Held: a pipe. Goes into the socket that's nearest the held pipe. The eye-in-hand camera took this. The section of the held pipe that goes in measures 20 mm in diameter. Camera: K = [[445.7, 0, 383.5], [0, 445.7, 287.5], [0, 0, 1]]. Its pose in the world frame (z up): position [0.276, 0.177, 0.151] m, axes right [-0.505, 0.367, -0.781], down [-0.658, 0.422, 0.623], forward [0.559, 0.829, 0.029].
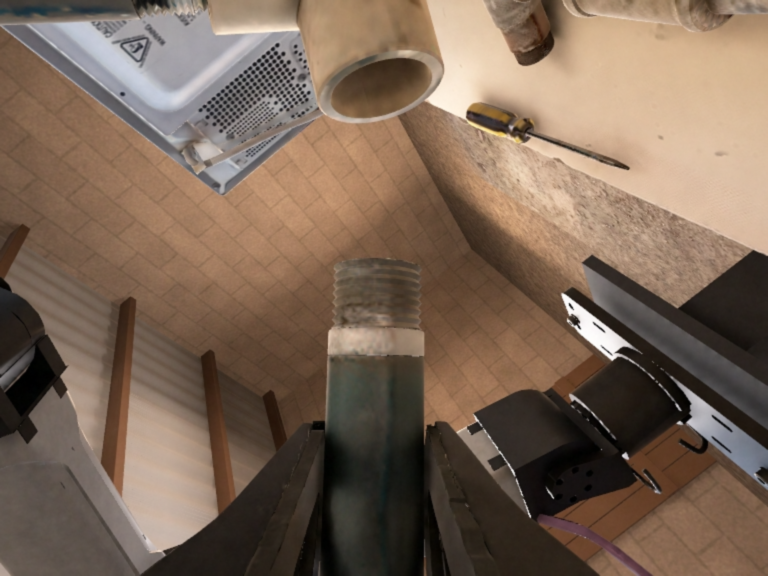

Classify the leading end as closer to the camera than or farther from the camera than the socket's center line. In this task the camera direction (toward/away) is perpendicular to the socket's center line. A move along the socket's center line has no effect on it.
farther

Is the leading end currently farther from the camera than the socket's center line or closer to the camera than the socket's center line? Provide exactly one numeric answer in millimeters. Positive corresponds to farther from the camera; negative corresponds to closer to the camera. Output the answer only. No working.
10.4

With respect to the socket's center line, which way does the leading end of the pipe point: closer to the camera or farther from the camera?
farther

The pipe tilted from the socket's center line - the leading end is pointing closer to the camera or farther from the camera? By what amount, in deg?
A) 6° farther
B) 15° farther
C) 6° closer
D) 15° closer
A

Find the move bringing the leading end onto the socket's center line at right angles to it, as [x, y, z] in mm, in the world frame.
[-8.6, -6.9, -9.5]

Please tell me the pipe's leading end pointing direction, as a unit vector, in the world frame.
[0.73, -0.27, -0.62]

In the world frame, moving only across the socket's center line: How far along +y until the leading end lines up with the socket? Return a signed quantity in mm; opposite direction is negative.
-6.9

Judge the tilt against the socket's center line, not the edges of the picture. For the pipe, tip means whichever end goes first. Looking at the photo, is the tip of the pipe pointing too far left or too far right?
It's pointing too far right.

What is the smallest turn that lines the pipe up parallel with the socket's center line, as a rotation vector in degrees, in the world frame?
[-9, -11, -6]

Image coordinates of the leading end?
(377, 267)

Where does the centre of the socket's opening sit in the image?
(381, 91)

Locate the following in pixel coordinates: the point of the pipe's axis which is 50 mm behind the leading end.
(373, 501)

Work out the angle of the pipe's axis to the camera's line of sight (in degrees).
78°

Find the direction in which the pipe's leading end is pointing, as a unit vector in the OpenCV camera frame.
[0.02, -0.99, 0.17]

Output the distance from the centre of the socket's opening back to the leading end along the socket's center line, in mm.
34.6 mm

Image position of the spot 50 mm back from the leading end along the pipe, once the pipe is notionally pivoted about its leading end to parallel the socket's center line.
(432, 487)

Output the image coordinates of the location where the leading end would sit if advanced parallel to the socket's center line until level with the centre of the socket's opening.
(342, 125)
